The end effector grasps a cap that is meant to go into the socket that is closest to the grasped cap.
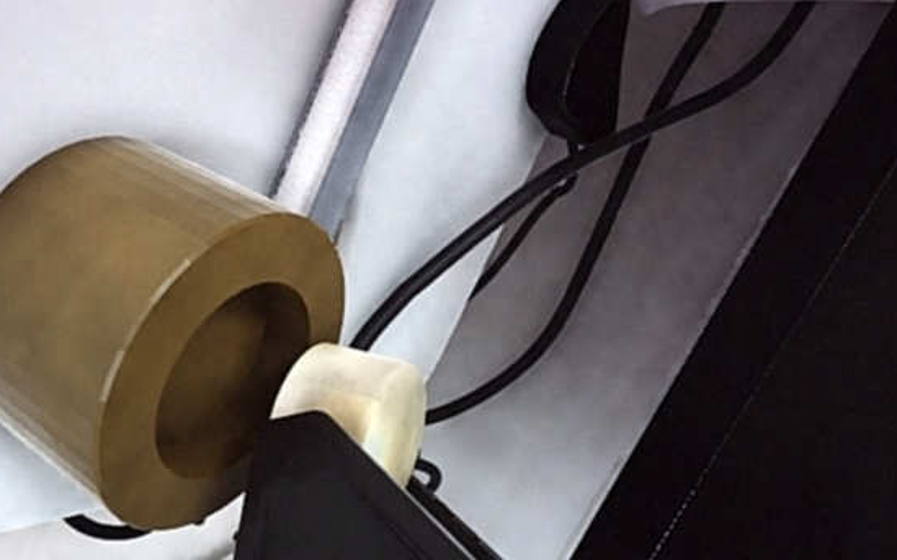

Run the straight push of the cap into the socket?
Not yet. Tilt the cap's rear end 14° toward the bottom of the picture, pivoting on its leading end. Move the cap 18.0 mm toward the viewer. Then slide it straight in.
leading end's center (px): (307, 425)
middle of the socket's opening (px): (239, 384)
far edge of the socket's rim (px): (282, 411)
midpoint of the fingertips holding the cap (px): (341, 448)
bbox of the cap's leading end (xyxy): [262, 342, 345, 506]
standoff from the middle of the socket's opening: 5.4 mm
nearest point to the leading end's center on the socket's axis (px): (264, 400)
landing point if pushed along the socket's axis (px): (284, 410)
